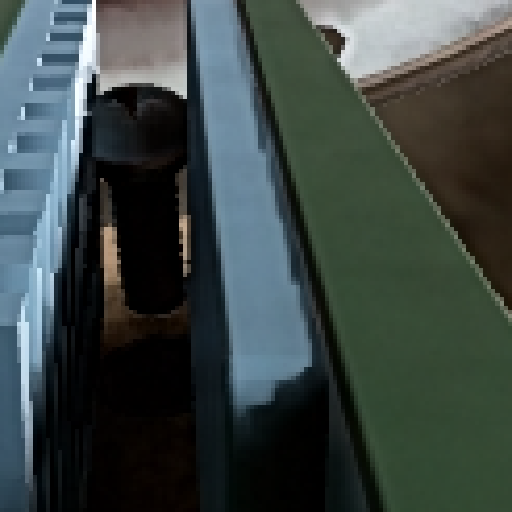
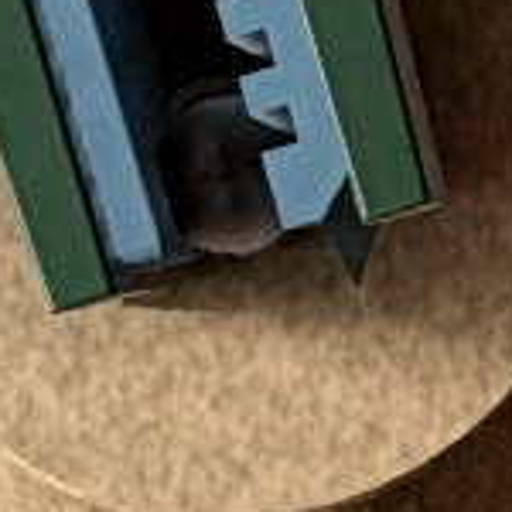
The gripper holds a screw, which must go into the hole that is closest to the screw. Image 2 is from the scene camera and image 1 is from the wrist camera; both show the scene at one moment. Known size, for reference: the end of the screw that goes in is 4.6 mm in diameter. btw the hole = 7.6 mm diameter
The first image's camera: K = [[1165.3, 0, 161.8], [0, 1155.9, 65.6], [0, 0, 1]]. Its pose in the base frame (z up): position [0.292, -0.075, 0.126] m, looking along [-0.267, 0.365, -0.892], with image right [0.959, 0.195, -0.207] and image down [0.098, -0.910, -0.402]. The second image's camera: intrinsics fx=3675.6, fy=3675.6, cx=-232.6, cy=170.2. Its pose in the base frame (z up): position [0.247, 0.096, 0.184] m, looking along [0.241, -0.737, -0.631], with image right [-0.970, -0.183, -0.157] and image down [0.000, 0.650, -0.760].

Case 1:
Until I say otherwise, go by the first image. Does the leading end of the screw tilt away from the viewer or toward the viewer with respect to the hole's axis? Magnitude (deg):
away, 4.7°

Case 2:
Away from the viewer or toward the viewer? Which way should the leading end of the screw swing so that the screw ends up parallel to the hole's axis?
toward

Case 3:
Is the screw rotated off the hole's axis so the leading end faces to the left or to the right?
left

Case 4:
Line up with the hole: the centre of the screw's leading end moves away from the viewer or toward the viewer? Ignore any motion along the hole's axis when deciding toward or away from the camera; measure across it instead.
toward

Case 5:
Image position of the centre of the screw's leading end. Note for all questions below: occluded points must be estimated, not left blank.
(155,299)

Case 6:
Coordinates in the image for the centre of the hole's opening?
(161,373)

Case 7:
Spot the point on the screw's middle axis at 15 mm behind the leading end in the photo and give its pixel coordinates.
(134,113)

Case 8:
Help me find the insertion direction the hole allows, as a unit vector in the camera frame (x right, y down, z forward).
[0.12, 0.92, 0.36]

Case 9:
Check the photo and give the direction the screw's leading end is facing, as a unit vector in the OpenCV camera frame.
[0.09, 0.90, 0.44]

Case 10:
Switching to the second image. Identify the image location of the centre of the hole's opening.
(220,141)

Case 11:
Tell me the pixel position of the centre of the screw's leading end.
(244,215)

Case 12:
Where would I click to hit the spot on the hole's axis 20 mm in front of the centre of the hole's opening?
(216,99)

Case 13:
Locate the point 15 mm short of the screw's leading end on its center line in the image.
(228,171)

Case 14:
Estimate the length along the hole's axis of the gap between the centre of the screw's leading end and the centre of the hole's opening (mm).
2.8 mm

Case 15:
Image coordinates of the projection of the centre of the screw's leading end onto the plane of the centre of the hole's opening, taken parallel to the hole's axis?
(244,220)

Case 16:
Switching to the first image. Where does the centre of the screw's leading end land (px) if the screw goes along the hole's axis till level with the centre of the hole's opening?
(160,332)
